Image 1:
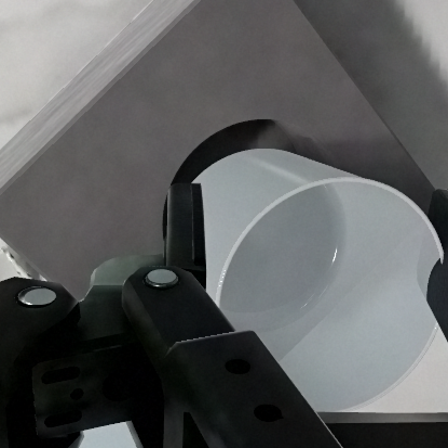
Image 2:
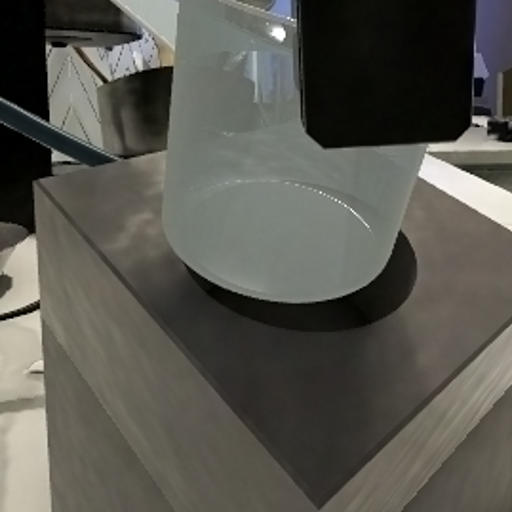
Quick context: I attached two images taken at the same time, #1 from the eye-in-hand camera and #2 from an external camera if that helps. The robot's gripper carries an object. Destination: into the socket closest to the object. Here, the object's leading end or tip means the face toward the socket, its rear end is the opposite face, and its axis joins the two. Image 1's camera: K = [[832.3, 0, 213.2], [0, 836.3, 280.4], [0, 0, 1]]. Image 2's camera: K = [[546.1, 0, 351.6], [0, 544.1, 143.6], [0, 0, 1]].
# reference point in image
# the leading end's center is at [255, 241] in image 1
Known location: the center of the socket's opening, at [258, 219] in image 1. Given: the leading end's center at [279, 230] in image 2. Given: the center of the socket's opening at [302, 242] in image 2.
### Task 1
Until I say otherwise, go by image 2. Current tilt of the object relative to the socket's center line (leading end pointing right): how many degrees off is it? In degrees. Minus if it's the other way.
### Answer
-1.3

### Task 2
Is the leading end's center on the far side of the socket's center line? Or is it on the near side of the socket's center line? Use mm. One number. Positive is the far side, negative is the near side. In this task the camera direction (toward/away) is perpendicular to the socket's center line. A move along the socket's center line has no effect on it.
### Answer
0.6
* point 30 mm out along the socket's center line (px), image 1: [308, 254]
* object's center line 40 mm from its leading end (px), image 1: [320, 290]
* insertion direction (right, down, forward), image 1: [-0.30, -0.31, 0.90]
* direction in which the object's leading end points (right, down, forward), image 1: [-0.27, -0.29, 0.92]
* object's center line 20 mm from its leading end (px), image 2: [297, 142]
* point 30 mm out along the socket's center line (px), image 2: [330, 108]
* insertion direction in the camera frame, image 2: [-0.20, 0.88, 0.43]
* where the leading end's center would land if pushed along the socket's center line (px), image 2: [278, 236]
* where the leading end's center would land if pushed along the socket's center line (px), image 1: [253, 239]

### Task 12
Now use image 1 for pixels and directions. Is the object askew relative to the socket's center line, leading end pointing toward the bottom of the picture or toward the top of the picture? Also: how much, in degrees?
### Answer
down, 1.5°

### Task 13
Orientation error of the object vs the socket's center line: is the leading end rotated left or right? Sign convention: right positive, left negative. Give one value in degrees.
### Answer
1.4
